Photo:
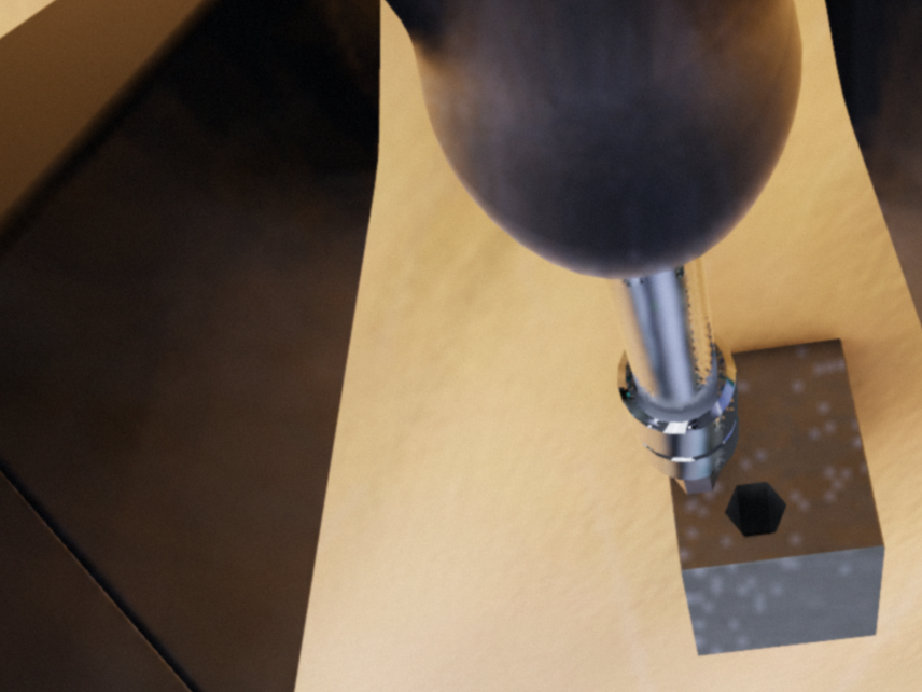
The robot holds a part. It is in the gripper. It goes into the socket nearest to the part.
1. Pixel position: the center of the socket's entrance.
(755, 508)

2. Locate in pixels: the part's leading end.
(697, 472)

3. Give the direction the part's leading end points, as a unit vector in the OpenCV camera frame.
[0.15, 0.36, 0.92]

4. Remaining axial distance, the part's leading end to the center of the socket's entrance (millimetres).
16.2 mm

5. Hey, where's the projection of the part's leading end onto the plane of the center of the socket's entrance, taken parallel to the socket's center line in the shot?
(704, 519)

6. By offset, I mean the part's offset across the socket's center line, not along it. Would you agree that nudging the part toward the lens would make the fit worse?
Yes

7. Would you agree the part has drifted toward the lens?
Yes

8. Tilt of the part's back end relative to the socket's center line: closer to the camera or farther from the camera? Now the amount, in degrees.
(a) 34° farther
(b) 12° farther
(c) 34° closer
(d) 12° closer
d

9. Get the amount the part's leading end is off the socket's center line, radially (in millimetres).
7.8 mm
